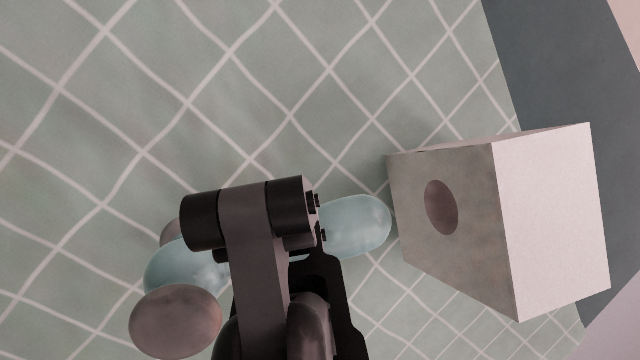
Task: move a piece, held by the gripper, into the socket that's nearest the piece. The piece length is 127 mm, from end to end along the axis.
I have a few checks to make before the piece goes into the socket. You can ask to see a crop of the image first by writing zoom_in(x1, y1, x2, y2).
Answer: zoom_in(150, 10, 470, 330)
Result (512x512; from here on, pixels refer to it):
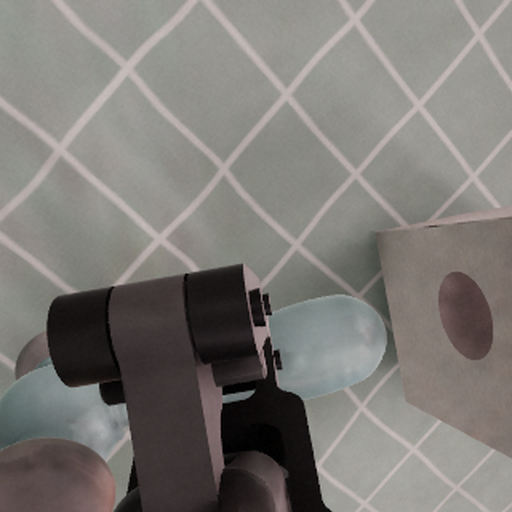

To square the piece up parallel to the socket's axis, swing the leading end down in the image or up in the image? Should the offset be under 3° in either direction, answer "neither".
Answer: neither

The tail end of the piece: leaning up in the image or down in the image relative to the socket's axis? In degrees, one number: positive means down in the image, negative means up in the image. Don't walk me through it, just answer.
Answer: 2

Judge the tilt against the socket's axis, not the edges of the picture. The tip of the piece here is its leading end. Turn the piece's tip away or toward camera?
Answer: away

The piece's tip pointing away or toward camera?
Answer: toward

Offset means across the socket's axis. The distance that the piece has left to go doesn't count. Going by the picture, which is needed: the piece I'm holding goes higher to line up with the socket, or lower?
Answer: lower

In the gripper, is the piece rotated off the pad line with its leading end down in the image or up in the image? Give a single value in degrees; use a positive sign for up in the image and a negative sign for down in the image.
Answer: 0

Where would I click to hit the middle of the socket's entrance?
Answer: [463, 315]

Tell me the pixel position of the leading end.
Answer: [382, 327]

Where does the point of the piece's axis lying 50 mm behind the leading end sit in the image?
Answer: [242, 368]

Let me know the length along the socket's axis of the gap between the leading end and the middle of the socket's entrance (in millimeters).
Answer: 31 mm

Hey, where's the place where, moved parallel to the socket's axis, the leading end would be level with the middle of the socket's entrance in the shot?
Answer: [460, 307]

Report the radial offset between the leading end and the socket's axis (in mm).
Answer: 3 mm
